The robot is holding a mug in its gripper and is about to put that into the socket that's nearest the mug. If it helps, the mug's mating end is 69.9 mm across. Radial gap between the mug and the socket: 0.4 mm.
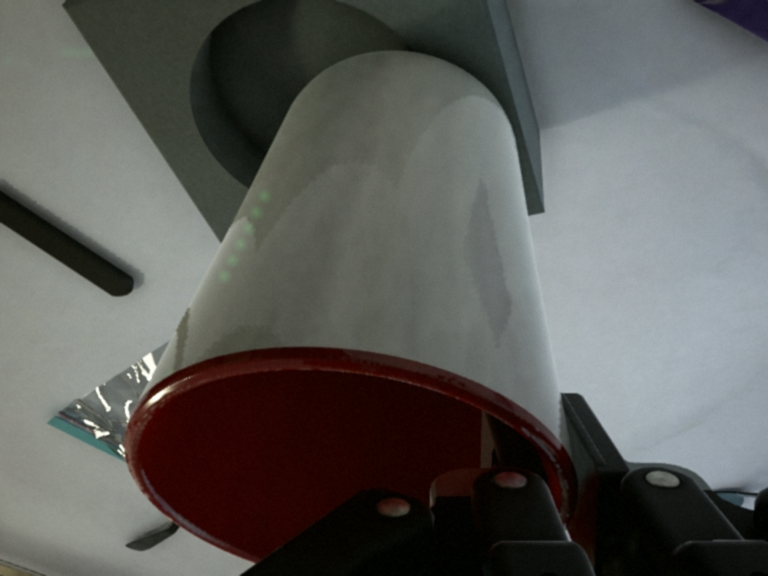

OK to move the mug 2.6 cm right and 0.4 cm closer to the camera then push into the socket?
Not yet. That move goes the wrong way. Shift the mug 2.6 cm left and 0.4 cm closer to the camera. Then push it straight in.
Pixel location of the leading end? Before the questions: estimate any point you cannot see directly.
[398, 152]
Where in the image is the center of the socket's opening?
[313, 117]
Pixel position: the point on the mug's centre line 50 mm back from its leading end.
[380, 277]
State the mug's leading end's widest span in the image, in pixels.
229 px
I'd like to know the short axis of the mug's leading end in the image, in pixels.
185 px
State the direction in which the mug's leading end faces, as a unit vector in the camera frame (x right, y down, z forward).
[0.10, -0.73, 0.68]
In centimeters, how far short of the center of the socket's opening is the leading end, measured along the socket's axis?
0.1 cm
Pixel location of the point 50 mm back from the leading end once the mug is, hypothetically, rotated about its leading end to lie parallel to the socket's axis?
[380, 273]
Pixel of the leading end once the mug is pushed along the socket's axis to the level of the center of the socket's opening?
[399, 149]
